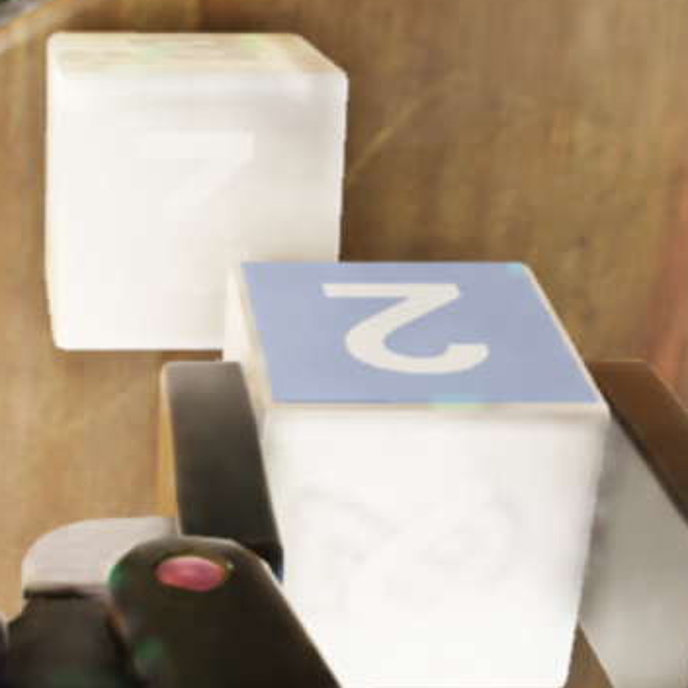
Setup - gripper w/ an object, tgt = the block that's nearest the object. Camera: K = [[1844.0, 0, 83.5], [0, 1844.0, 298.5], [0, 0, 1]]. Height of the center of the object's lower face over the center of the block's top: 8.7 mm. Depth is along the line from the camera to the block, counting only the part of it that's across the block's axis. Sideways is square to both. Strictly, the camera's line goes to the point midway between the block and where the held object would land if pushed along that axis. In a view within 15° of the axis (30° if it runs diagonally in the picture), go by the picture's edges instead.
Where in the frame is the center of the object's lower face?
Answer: (365, 391)
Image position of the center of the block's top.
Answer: (199, 213)
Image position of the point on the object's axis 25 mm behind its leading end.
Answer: (412, 529)
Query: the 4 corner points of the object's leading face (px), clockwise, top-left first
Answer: (226, 256), (530, 257), (494, 515), (212, 515)
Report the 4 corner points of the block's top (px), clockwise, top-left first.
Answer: (55, 68), (349, 70), (335, 351), (53, 352)
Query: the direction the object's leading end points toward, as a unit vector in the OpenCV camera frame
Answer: [-0.03, -0.44, 0.90]
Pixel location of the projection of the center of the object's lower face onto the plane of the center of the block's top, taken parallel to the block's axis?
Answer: (349, 365)
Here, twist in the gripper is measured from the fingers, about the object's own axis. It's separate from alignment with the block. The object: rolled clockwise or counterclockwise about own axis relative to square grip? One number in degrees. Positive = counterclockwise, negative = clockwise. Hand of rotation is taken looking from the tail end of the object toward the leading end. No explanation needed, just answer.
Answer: 0
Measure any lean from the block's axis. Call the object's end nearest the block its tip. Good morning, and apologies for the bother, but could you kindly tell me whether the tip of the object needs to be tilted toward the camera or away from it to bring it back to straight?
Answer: Away
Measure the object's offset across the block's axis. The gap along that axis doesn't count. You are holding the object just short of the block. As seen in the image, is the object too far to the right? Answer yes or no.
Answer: Yes
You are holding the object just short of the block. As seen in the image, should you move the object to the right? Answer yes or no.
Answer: No
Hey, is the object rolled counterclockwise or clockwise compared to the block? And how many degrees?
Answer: 0°
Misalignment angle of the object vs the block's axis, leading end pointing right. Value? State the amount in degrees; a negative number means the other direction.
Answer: 6
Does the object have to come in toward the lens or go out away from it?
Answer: in
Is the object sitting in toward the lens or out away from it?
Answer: out
